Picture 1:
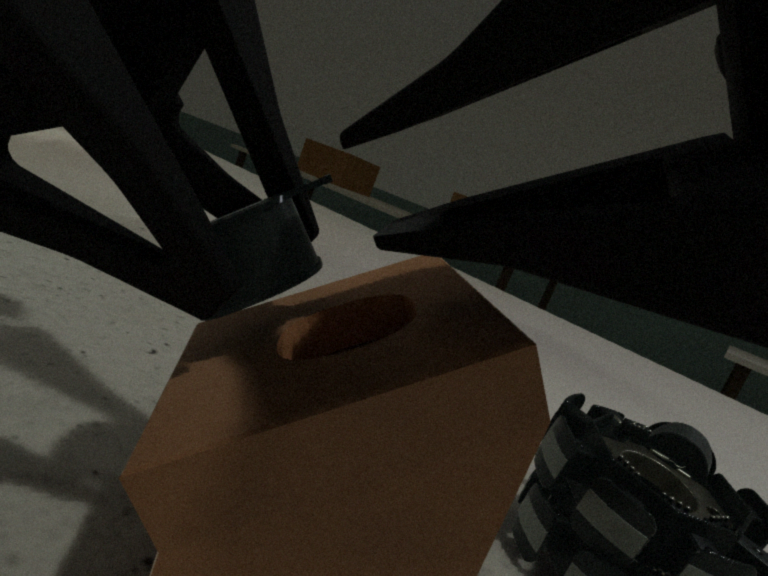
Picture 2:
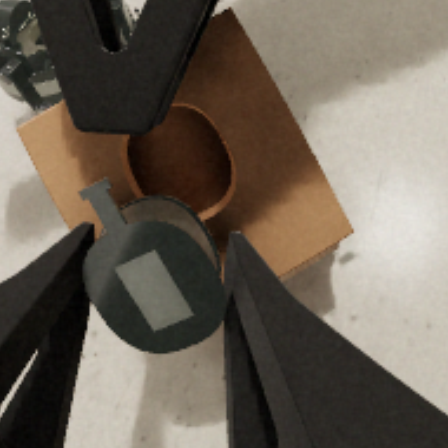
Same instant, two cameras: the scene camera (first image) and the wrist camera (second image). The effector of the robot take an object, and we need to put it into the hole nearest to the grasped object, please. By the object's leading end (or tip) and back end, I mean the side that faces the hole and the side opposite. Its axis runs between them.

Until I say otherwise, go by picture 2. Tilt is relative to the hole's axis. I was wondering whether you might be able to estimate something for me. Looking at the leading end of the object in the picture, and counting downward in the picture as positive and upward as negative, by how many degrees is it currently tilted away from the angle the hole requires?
-7°
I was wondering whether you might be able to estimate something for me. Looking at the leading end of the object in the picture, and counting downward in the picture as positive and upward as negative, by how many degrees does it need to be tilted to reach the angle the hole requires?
+7°
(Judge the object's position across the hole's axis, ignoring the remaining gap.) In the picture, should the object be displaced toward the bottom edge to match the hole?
No
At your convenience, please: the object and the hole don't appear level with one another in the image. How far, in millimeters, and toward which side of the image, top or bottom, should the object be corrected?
Toward the top, 23.0 mm
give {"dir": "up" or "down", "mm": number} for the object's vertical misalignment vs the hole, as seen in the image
{"dir": "down", "mm": 23.0}
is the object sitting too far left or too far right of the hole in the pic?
too far left
